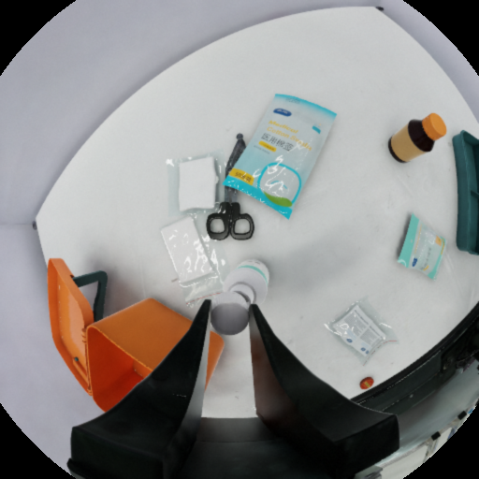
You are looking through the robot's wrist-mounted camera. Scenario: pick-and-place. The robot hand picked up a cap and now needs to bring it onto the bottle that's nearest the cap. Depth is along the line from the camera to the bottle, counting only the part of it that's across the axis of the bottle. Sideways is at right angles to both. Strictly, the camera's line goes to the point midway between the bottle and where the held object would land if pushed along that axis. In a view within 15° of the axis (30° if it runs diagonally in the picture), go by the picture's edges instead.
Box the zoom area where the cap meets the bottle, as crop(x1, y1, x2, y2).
crop(180, 260, 280, 360)
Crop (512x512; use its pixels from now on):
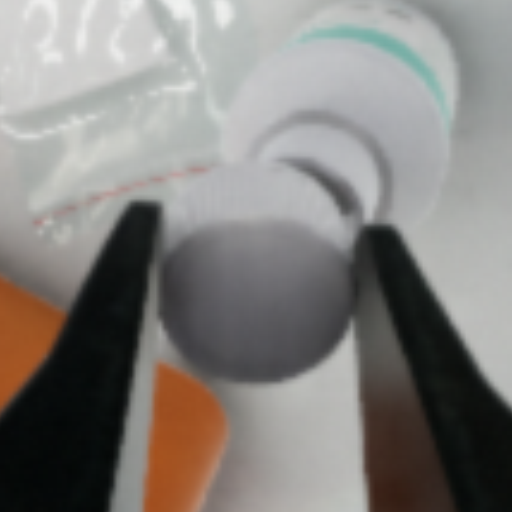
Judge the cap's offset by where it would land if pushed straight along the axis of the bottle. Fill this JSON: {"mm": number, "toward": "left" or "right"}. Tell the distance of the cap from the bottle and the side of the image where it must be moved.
{"mm": 4.1, "toward": "right"}
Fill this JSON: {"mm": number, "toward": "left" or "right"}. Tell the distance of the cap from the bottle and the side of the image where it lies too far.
{"mm": 4.1, "toward": "left"}
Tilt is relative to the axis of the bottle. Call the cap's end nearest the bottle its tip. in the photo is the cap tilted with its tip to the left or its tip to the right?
left
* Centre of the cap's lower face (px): (253, 245)
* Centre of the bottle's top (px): (297, 220)
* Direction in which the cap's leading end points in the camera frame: [-0.07, -0.07, 1.00]
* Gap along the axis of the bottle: 14.9 mm
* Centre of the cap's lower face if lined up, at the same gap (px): (278, 256)
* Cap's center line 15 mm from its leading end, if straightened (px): (228, 285)
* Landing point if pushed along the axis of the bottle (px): (274, 210)
